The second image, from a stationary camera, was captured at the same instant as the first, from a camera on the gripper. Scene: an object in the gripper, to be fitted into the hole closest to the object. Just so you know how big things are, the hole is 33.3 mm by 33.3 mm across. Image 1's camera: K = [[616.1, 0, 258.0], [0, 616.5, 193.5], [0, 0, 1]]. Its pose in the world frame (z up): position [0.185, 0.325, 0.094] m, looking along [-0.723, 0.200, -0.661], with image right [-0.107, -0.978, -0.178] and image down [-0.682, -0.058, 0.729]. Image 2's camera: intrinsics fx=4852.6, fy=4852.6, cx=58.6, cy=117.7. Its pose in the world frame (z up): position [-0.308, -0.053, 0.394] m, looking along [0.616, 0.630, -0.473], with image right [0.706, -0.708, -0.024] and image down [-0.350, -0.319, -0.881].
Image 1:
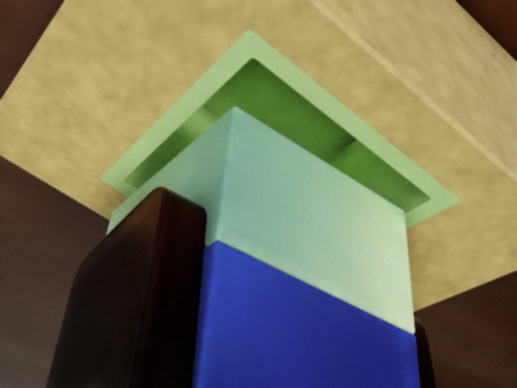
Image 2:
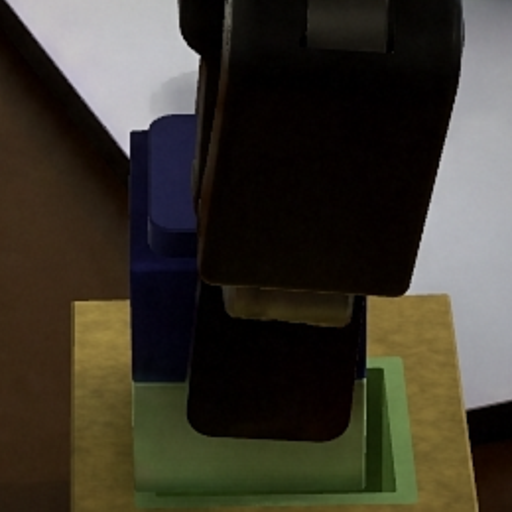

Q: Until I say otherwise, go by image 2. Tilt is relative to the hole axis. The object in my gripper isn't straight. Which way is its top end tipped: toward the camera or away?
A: Toward the camera.

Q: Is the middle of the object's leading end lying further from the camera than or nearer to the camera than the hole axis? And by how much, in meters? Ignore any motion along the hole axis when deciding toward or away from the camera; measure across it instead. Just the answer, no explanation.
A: nearer, 0.0003 m

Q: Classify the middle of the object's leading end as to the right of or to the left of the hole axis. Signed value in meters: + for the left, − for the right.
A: 0.0034

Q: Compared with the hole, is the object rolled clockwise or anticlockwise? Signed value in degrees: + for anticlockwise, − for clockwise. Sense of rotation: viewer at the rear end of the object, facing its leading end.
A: -1

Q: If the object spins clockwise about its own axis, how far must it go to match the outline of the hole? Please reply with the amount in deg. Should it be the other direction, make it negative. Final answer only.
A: -1
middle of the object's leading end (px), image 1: (254, 210)
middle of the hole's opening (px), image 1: (269, 189)
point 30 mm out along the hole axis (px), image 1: (227, 373)
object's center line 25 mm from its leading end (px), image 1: (239, 370)
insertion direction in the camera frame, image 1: [0.18, -0.73, 0.66]
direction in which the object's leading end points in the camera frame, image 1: [0.07, -0.80, 0.60]
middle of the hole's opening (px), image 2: (271, 430)
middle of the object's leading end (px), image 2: (247, 418)
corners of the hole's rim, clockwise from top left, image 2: (151, 371), (383, 367), (396, 492), (155, 497)
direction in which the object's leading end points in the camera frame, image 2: [0.03, 0.81, 0.59]
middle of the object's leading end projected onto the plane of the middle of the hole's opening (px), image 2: (247, 432)
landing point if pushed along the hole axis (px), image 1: (256, 199)
